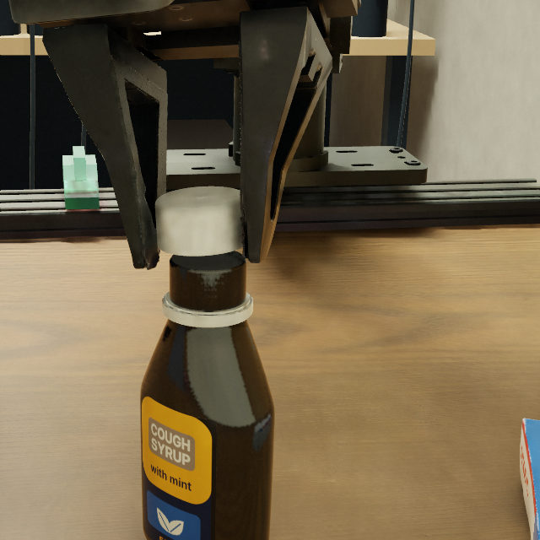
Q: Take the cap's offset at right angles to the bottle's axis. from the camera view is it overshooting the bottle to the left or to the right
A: to the left

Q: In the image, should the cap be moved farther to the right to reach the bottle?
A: Yes

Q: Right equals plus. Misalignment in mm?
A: -1.4 mm

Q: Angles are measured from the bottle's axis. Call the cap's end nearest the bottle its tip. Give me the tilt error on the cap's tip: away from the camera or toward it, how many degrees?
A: Toward the camera, 2°

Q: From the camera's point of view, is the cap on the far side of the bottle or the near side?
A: The far side

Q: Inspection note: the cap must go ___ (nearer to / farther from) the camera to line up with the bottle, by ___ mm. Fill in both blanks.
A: Nearer to, 4.7 mm

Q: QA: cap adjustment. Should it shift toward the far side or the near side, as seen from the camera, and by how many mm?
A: Near side, 4.7 mm

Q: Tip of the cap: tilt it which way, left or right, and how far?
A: 4° to the left
